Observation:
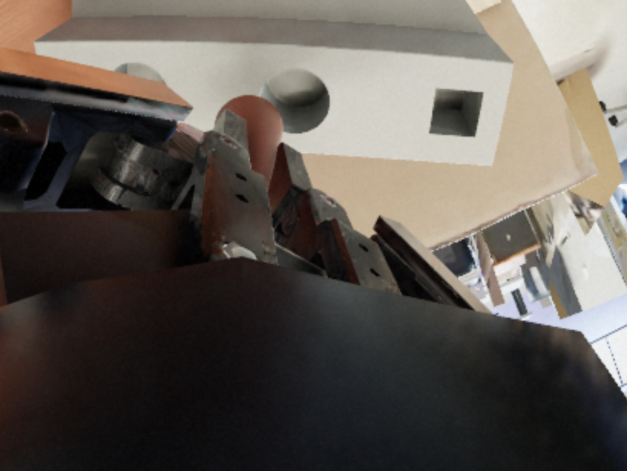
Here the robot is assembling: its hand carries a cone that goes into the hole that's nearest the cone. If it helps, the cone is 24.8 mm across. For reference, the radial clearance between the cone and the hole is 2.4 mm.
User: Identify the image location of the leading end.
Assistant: x=248, y=128

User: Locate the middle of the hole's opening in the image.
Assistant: x=294, y=101

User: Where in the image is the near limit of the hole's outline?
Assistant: x=302, y=69

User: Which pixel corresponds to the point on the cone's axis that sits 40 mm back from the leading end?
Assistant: x=251, y=164

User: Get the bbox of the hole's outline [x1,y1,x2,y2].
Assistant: [258, 68, 330, 133]

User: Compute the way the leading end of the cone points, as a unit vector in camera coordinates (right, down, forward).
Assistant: [0.00, -0.32, 0.95]

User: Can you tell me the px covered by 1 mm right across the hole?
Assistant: 2.4

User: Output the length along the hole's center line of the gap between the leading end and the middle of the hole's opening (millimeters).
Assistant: 33.9 mm

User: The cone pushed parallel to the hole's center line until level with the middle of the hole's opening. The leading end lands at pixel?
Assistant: x=260, y=92

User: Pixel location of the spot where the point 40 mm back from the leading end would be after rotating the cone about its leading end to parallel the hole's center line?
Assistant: x=228, y=189

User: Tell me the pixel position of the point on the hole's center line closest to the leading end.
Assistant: x=287, y=139

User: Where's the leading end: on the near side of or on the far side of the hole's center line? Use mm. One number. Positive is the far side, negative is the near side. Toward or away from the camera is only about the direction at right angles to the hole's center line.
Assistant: -0.2

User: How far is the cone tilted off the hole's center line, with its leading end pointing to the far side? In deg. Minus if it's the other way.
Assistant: 13

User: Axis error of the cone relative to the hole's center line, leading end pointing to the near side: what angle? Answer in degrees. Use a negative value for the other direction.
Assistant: -13

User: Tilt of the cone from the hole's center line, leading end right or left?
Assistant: left

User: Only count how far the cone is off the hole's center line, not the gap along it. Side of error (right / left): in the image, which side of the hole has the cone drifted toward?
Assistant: Left

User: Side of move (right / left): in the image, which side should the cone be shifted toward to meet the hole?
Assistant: Right
